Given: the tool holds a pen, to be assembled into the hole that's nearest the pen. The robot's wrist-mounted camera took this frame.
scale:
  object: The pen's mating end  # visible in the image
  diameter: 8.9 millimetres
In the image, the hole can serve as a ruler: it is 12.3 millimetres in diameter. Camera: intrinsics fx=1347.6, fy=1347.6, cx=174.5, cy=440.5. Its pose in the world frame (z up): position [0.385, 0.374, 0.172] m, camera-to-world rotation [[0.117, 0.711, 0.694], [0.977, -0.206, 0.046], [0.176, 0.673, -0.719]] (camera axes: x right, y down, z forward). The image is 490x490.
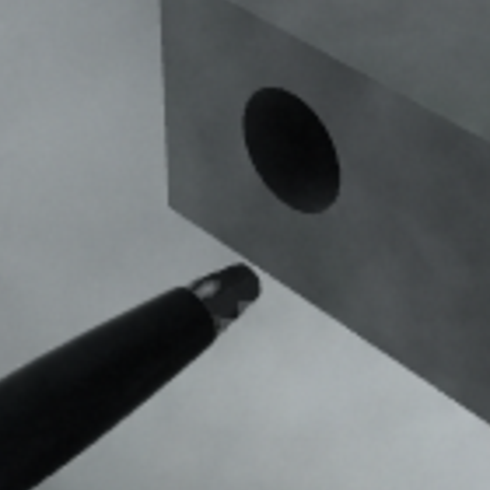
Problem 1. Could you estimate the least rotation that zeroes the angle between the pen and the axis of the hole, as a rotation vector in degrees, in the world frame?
[0, 0, -1]
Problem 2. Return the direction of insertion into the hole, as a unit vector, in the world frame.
[0.02, 0.85, -0.53]
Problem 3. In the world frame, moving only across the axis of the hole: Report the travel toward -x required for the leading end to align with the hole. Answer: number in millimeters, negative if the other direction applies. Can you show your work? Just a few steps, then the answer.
Move toward the bottom of the picture ≈ -7.6 mm, along [0.73, 0.35, 0.58]
Move further from the camera ≈ 0.6 mm, along [0.68, -0.39, -0.62]
x: -7.6 × 0.73 + 0.6 × 0.68 = -5.1 mm
Answer: 5.1
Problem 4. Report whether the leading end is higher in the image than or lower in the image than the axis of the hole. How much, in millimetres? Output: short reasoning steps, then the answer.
Leading end at (250, 278), hole at (290, 151)
Gap along the axis ≈ 10.9 mm
Pushed straight in, it lands at (337, 222)
Its miss has a component of 84.4 px toward the bottom of the picture
Scale that way ≈ 11.14 px/mm
Offset = 84.4 / 11.14 = 7.6 mm
Answer: 7.6 mm lower
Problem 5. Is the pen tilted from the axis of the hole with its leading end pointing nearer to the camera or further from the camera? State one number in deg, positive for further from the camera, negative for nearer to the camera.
-1
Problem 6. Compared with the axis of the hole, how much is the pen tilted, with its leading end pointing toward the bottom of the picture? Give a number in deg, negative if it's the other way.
0
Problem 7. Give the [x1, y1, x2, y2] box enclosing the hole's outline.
[242, 87, 340, 213]
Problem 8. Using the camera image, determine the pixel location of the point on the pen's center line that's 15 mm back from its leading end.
(119, 364)
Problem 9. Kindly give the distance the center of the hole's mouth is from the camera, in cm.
12.5 cm
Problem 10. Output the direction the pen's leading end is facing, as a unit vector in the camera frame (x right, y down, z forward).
[0.74, -0.52, 0.42]
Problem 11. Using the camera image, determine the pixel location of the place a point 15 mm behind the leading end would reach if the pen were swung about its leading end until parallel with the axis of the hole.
(119, 363)
